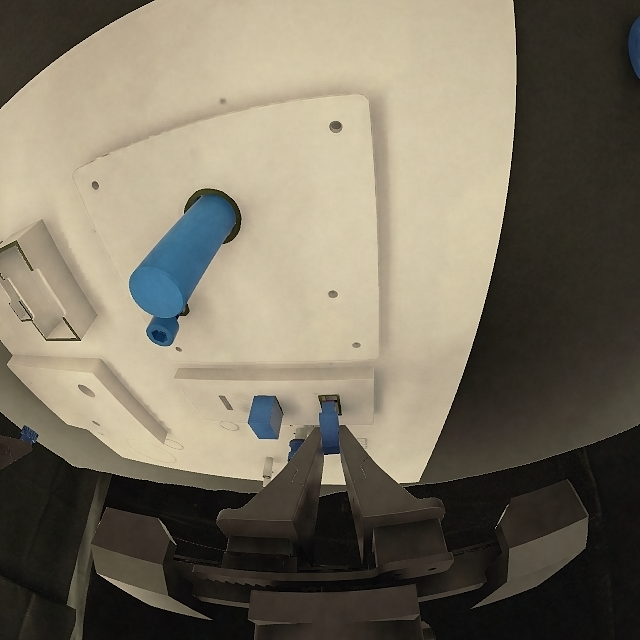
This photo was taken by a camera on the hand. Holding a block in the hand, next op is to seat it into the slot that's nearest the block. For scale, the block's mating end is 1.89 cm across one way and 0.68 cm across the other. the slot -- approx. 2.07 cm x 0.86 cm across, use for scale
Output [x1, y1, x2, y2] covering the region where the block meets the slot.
[290, 390, 390, 490]
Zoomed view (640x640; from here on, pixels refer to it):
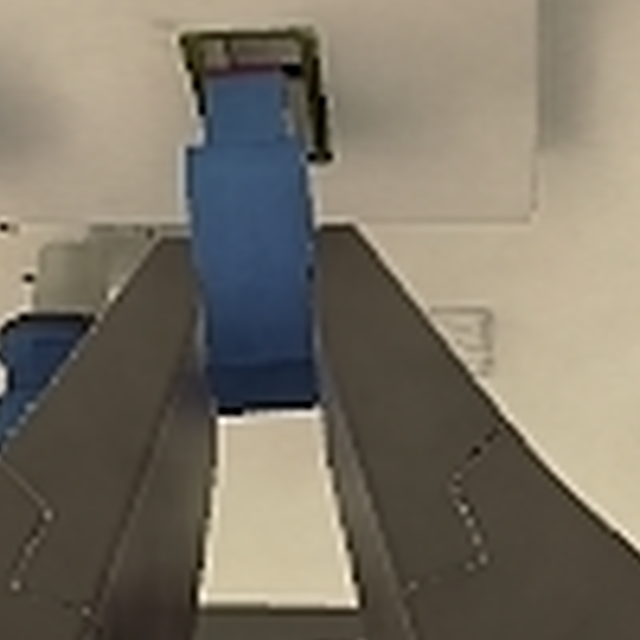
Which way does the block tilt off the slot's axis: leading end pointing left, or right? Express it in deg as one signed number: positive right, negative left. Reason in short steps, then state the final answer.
Leading end at (254, 123)
20 mm back along its center line: (262, 320)
If it were straight, that would be at (241, 326)
The difference has a component of 20.8 px right
At about 12.06 px/mm, that's 20.8 / 12.06 = 1.7 mm
Its rear end leans asin(1.7 / 20) = 5° that way, so its leading end points left
Answer: -5
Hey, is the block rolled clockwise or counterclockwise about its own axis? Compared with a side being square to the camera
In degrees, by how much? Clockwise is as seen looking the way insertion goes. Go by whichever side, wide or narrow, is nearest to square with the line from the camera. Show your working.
Across its leading end, its midline runs from (216, 126) to (291, 120)
Square to the camera, that would run from (216, 124) to (291, 121)
So it's rolled about 4° counterclockwise
Answer: 4° counterclockwise
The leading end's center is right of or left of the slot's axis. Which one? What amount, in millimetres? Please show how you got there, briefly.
Leading end at (254, 123), slot at (260, 101)
Gap along the axis ≈ 2.3 mm
Pushed straight in, it lands at (255, 100)
Its miss has a component of 4.7 px left
Scale that way ≈ 11.2 px/mm
Offset = 4.7 / 11.2 = 0.4 mm
Answer: 0.4 mm left
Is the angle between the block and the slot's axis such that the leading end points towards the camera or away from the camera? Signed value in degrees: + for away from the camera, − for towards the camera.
3
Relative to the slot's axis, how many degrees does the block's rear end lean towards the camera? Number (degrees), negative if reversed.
3
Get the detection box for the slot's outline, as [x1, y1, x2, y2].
[198, 39, 317, 158]
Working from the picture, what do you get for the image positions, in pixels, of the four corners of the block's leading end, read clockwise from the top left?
(204, 67), (282, 60), (300, 174), (228, 180)
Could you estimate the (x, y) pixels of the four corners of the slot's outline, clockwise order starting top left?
(198, 40), (298, 39), (317, 157), (225, 158)
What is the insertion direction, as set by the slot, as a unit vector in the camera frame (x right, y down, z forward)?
[0.07, -0.69, 0.72]
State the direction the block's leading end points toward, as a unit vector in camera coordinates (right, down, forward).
[-0.02, -0.65, 0.76]
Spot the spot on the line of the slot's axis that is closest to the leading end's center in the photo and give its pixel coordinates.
(258, 124)
